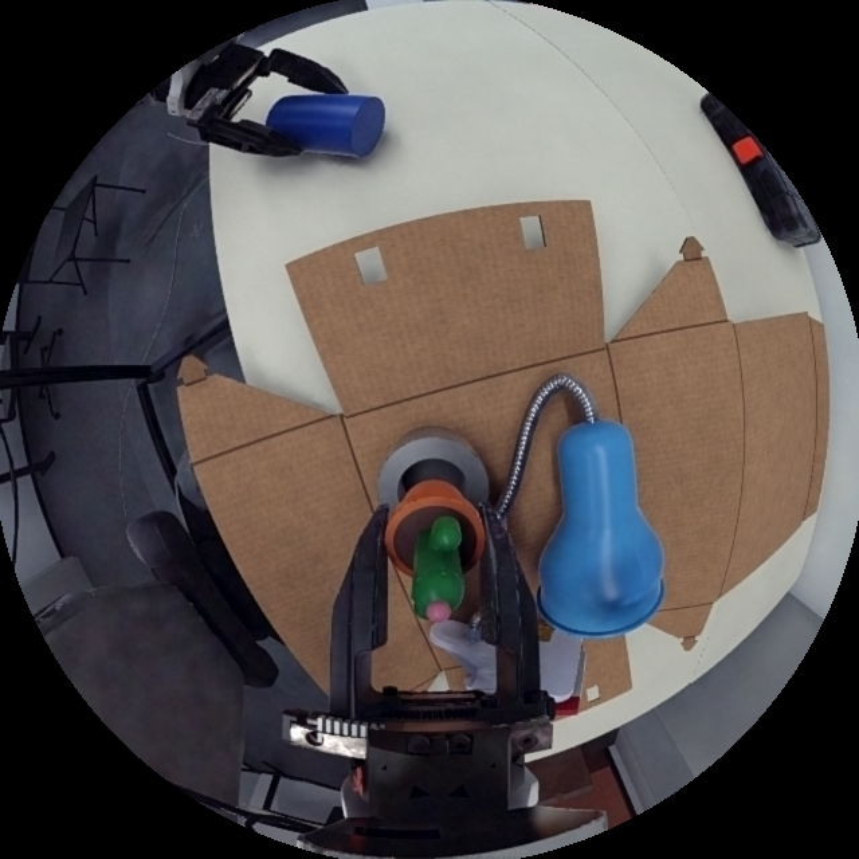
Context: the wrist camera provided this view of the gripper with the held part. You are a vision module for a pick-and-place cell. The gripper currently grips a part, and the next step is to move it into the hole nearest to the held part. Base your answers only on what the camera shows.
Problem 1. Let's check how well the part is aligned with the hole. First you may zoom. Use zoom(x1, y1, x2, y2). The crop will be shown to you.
zoom(290, 410, 530, 650)
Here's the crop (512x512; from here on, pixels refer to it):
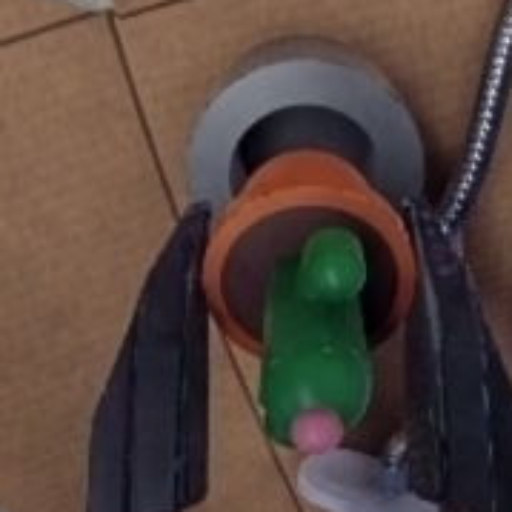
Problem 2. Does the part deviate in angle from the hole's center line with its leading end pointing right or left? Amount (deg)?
left, 0.2 degrees
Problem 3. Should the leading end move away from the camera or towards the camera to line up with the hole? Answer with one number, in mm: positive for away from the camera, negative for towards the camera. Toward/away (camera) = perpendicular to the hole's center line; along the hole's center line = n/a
1.6
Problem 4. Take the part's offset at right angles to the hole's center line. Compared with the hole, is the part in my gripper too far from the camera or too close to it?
It's too close to the camera.
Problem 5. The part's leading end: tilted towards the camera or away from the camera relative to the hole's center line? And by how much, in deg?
towards, 0.7 degrees
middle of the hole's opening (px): [305, 178]
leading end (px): [306, 212]
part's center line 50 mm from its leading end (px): [313, 364]
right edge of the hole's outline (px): [381, 174]
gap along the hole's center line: 23.8 mm
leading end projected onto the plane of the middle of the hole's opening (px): [304, 171]
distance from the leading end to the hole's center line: 1.6 mm
